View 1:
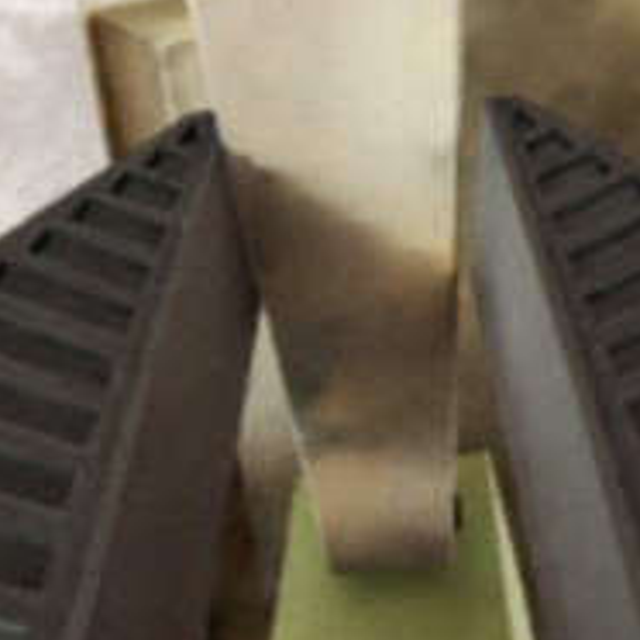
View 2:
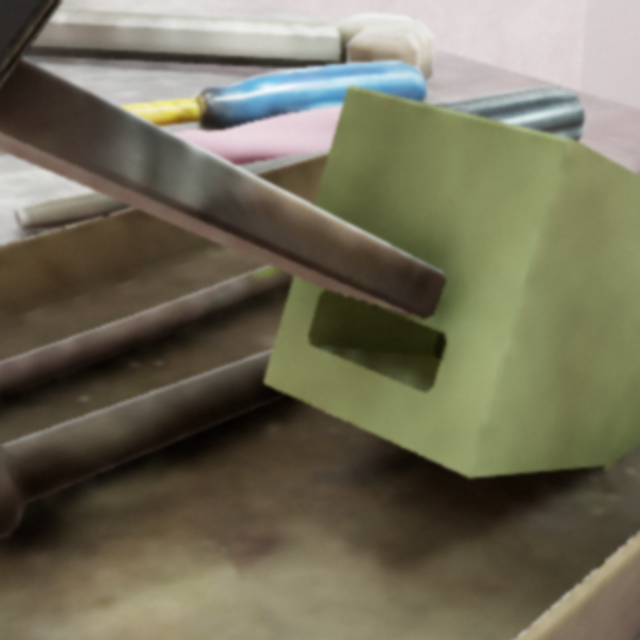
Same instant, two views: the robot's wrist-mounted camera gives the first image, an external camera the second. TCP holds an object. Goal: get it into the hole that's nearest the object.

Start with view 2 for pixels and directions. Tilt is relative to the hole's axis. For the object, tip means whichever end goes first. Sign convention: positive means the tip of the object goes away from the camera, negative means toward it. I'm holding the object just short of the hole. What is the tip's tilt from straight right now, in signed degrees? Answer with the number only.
-9

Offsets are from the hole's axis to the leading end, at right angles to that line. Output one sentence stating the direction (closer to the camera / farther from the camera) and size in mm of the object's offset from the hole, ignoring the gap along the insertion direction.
The object is 2 mm closer to the camera.

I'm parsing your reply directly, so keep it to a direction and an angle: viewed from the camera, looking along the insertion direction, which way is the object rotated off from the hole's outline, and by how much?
counterclockwise 3°

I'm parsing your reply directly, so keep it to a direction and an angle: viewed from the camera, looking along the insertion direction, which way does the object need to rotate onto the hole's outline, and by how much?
clockwise 3°

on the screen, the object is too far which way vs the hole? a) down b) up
b

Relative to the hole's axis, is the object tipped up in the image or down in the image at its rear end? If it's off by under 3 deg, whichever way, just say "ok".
up

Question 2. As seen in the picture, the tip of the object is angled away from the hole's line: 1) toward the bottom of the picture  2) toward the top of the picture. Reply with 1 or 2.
1
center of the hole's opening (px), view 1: (396, 518)
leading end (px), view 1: (390, 553)
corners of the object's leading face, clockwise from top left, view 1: (329, 538), (448, 530), (454, 569), (329, 577)
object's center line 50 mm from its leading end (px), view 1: (371, 368)
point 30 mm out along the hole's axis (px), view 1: (356, 401)
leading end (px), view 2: (388, 283)
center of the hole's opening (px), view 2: (374, 338)
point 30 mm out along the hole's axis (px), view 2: (215, 320)
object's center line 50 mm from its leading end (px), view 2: (54, 129)
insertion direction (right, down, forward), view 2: [0.46, 0.07, 0.88]
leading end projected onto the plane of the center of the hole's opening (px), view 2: (395, 285)
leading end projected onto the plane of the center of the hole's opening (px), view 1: (392, 559)
